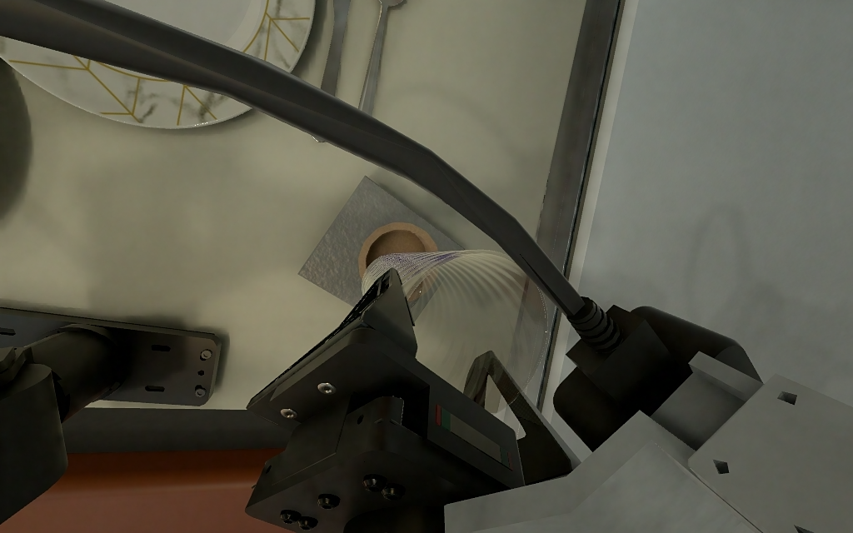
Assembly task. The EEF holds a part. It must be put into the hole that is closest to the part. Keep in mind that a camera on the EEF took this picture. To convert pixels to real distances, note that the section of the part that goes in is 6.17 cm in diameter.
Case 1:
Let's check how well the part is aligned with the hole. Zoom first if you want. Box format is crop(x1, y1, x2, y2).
crop(280, 180, 540, 440)
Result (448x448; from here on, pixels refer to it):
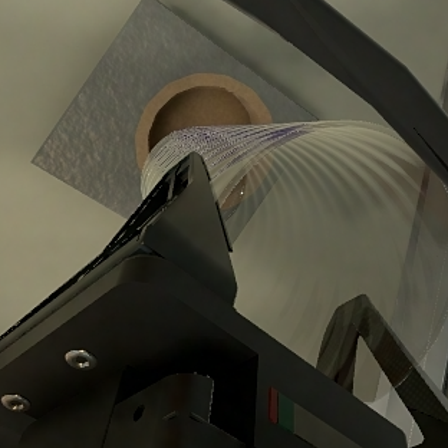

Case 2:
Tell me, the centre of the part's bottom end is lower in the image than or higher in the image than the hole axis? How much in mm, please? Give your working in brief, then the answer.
Leading end at [194, 180], hole at [207, 144]
Gap along the axis ≈ 7.0 mm
Pushed straight in, it lands at [193, 177]
Its miss has a component of 32.8 px toward the bottom of the picture
Scale that way ≈ 1.82 px/mm
Offset = 32.8 / 1.82 = 18.0 mm
Final answer: lower, 18.0 mm

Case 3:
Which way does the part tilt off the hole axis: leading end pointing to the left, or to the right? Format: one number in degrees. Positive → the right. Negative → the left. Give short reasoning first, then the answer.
Leading end at [194, 180]
50 mm back along its center line: [225, 200]
If it were straight, that would be at [208, 206]
The difference has a component of 16.6 px to the right
At about 2.25 px/mm, that's 16.6 / 2.25 = 7.4 mm
Its rear end leans asin(7.4 / 50) = 9° that way, so its leading end points to the left
Final answer: -9

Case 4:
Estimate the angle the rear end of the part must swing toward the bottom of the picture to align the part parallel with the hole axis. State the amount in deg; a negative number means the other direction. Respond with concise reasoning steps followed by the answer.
Leading end at [194, 180]
50 mm back along its center line: [225, 200]
If it were straight, that would be at [208, 206]
The difference has a component of 4.7 px toward the top of the picture
At about 2.2 px/mm, that's 4.7 / 2.2 = 2.1 mm
Its rear end leans asin(2.1 / 50) = 2° that way, so its leading end points toward the bottom of the picture
Final answer: 2
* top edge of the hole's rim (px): [206, 85]
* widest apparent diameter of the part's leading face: 109 px
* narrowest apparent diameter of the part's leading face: 102 px
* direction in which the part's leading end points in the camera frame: [-0.37, -0.12, 0.92]
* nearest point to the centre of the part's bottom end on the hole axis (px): [209, 146]
